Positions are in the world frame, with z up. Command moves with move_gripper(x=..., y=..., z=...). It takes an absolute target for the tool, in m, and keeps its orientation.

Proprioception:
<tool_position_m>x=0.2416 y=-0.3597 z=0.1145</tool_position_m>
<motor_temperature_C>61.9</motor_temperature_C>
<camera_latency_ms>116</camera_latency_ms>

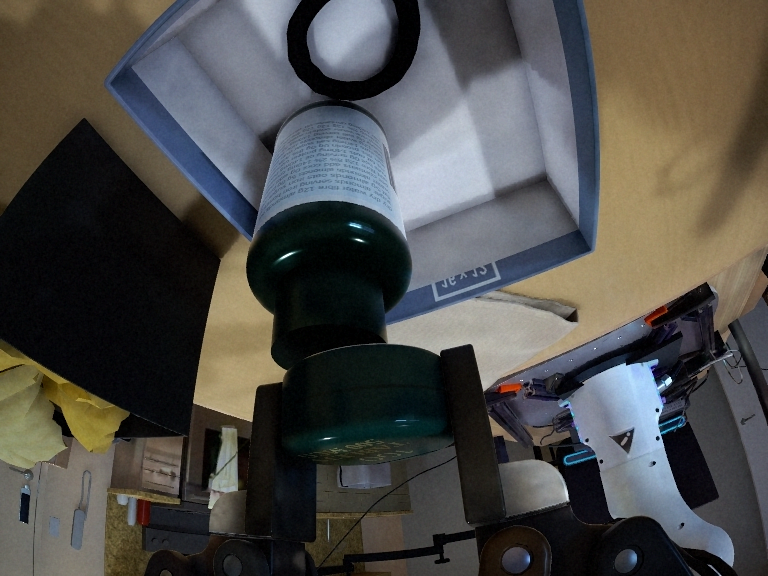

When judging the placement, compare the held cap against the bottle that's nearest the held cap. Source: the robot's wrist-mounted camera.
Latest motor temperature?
61.9 C

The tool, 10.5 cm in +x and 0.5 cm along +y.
move_gripper(x=0.3466, y=-0.3547, z=0.1145)

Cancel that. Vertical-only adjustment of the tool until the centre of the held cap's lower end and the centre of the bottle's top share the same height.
move_gripper(x=0.2416, y=-0.3597, z=0.1053)
